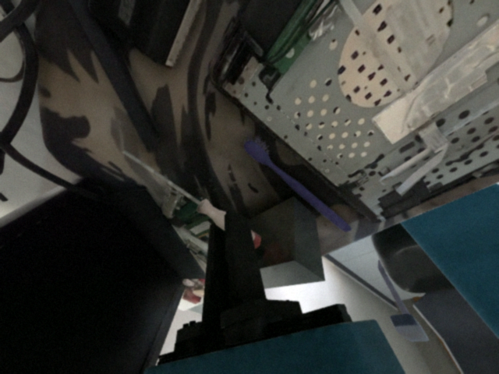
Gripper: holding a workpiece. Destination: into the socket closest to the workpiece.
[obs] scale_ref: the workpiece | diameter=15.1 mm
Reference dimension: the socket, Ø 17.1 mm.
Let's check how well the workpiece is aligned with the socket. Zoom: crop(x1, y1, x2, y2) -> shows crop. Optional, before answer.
crop(180, 190, 290, 300)
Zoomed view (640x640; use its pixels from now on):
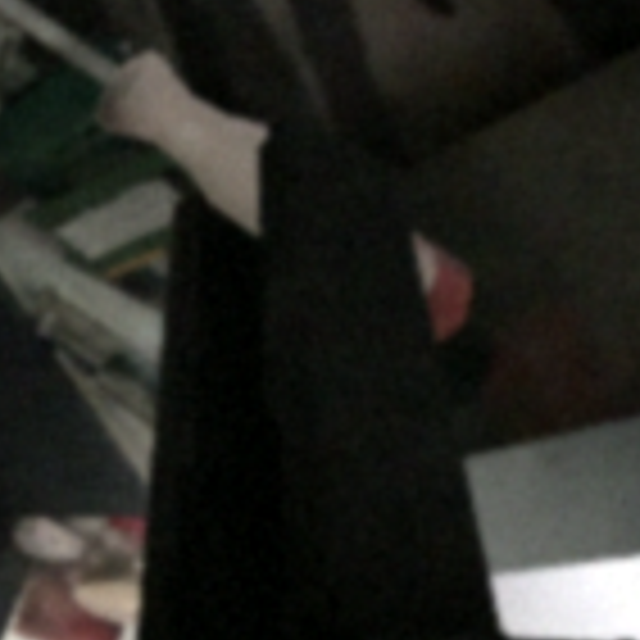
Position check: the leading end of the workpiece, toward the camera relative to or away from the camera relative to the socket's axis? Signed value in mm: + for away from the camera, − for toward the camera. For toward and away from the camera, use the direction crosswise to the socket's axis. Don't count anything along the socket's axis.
-5.6
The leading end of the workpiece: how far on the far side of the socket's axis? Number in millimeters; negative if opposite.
-5.6
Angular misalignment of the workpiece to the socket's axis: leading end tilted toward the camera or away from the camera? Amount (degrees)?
toward, 1°
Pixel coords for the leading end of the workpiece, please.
(447, 307)
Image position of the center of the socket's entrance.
(457, 366)
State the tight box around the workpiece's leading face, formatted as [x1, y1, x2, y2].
[417, 268, 478, 349]
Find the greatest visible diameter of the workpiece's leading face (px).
90 px
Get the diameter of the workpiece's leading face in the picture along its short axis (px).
48 px
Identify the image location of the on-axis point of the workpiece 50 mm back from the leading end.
(215, 147)
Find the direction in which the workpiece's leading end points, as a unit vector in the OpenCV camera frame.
[0.73, 0.61, 0.33]
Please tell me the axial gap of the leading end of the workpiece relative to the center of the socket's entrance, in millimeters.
11.6 mm
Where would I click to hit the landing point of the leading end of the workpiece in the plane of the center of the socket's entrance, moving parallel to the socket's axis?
(494, 338)
